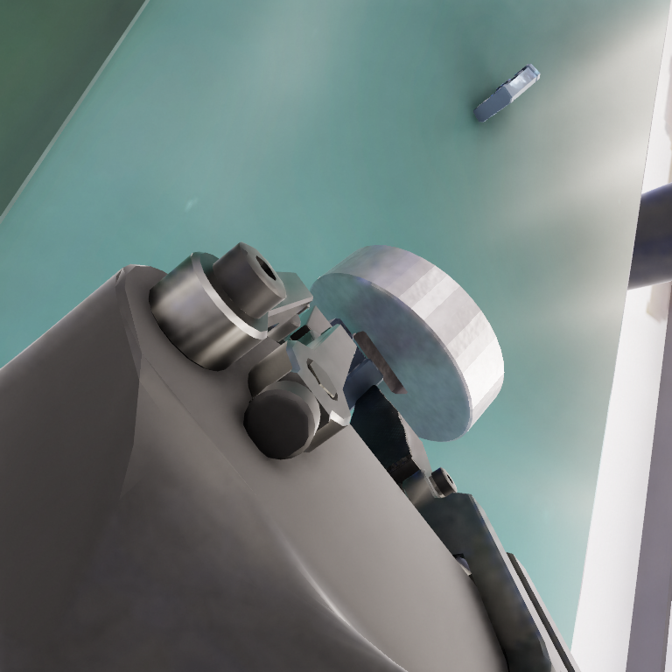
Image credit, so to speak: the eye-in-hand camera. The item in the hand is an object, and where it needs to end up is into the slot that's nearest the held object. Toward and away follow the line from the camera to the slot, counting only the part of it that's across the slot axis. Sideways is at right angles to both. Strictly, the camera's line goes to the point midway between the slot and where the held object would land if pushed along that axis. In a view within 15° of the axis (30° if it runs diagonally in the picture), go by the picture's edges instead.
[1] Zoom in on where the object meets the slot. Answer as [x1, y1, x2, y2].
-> [220, 210, 440, 430]
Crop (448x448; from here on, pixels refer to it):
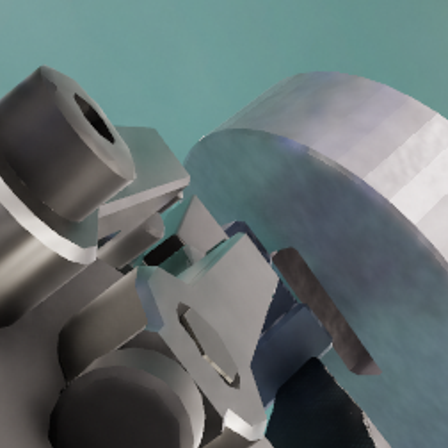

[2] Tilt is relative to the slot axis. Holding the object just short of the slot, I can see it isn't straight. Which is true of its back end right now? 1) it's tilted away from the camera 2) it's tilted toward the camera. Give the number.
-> 1

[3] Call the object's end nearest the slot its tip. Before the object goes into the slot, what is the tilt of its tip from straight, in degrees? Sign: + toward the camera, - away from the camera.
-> +7°
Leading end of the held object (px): (281, 281)
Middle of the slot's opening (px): (324, 313)
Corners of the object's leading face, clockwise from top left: (224, 222), (242, 216), (338, 343), (316, 342)
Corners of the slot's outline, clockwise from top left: (266, 253), (294, 245), (384, 375), (352, 375)
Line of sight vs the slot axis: 63 deg
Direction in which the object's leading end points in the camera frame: [0.72, -0.62, 0.31]
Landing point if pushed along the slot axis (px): (294, 269)
